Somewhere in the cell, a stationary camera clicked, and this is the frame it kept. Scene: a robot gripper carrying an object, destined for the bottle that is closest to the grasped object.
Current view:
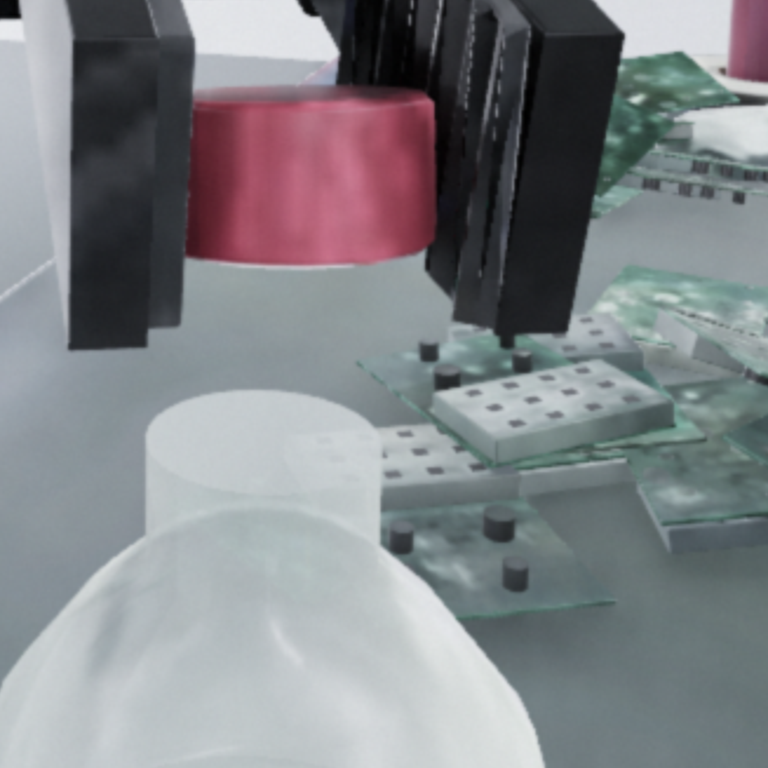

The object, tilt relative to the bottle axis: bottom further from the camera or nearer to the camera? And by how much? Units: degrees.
Nearer, 8 deg

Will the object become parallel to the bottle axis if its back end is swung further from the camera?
No

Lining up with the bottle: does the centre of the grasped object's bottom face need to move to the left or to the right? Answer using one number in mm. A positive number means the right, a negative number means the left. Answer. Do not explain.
-3

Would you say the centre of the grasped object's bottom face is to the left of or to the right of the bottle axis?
Right

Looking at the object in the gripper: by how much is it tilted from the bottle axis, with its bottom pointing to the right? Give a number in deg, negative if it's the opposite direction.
2

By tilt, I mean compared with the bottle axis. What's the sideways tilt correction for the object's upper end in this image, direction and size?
Right, 2°
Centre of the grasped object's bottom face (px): (295, 244)
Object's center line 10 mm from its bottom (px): (294, 136)
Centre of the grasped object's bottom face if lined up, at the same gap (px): (266, 247)
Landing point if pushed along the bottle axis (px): (291, 433)
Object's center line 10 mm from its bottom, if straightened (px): (297, 138)
